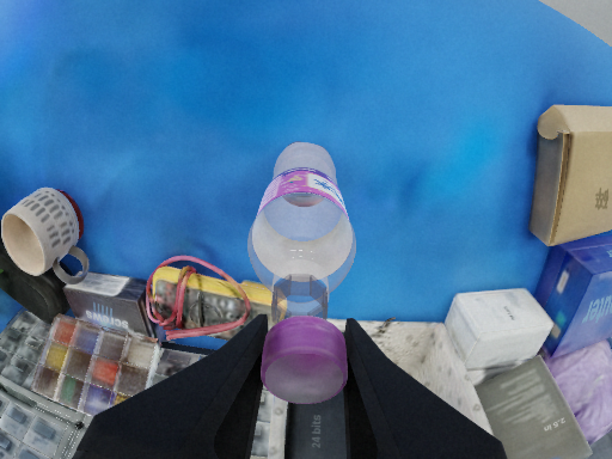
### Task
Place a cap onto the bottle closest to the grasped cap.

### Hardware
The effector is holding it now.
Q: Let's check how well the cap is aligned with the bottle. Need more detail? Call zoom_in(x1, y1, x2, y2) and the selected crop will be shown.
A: zoom_in(240, 240, 390, 390)
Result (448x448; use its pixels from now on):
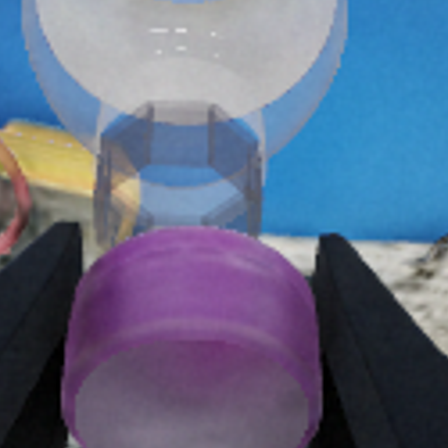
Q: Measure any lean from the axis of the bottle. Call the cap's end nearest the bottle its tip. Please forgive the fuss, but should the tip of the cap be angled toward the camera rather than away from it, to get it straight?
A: Yes
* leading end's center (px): (193, 319)
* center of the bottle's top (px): (177, 223)
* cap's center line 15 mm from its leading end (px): (191, 407)
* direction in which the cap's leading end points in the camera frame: [0.01, -0.36, 0.93]
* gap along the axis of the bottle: 17.5 mm
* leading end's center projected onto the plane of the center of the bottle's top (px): (194, 225)
